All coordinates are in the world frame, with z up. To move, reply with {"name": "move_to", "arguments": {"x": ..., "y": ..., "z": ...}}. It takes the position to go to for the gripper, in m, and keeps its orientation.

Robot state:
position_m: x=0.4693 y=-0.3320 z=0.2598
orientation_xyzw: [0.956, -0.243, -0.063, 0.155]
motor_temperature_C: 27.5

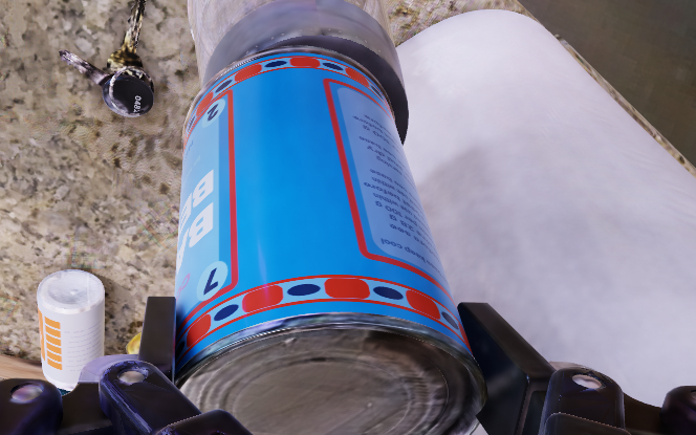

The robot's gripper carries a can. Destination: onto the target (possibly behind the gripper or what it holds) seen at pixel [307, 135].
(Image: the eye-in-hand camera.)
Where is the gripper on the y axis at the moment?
-0.3320
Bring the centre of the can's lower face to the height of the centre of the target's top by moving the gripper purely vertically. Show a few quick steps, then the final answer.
Now at x=0.4693 y=-0.3320 z=0.2598
Move by x=0.0000 y=0.0000 z=-0.0050
x: 0.4693 + 0.0000 = 0.4693
y: -0.3320 + 0.0000 = -0.3320
z: 0.2598 - 0.0050 = 0.2548
Answer: {"name": "move_to", "arguments": {"x": 0.4693, "y": -0.3320, "z": 0.2548}}
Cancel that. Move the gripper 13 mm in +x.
{"name": "move_to", "arguments": {"x": 0.4823, "y": -0.3320, "z": 0.2598}}
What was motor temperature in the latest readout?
27.5 C
